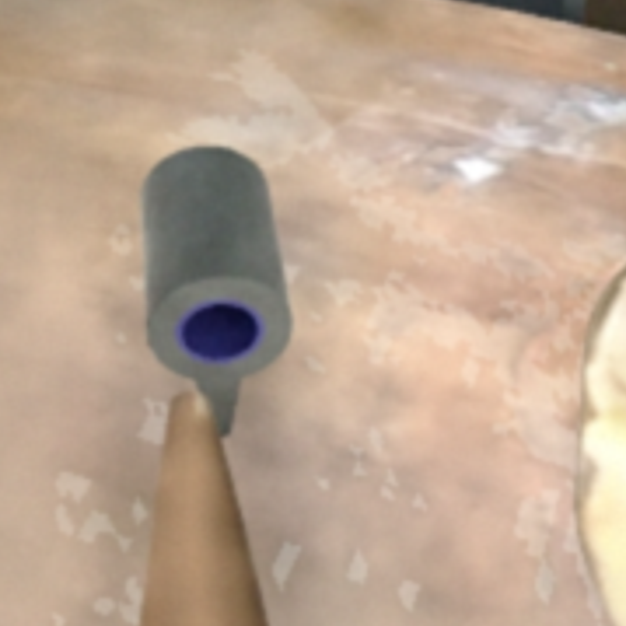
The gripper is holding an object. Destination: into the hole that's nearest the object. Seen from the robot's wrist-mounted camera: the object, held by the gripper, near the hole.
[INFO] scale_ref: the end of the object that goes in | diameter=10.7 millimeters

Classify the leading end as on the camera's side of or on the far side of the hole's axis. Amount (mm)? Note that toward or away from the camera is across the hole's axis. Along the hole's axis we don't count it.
camera's side, 3.1 mm

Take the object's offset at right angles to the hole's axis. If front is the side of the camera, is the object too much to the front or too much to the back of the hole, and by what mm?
Too much to the front, 3.1 mm.

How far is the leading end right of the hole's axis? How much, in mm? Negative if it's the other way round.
-5.8

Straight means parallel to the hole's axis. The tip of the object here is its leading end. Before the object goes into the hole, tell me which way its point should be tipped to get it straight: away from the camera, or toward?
Toward

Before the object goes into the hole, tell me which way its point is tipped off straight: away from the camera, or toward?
Away
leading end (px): x=189, y=400
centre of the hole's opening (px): x=220, y=332
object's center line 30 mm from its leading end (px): x=199, y=561
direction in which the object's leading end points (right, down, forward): [-0.03, -0.72, 0.69]
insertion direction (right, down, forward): [-0.04, -0.74, 0.67]
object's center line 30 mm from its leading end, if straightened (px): x=202, y=565
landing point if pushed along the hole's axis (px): x=183, y=321
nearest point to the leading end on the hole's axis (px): x=228, y=410
